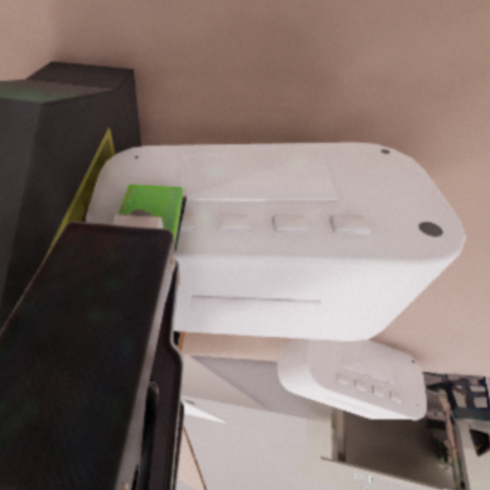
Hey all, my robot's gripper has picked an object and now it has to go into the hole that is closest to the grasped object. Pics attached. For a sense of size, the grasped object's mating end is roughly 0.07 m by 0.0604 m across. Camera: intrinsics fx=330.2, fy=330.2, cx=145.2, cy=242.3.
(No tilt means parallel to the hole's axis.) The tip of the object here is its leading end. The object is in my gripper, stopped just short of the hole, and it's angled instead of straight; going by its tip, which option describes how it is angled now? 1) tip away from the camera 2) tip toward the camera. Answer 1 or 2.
2
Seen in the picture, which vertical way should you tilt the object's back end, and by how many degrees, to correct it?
Down, 10°
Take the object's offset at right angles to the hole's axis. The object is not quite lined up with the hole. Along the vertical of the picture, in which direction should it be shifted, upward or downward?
Downward
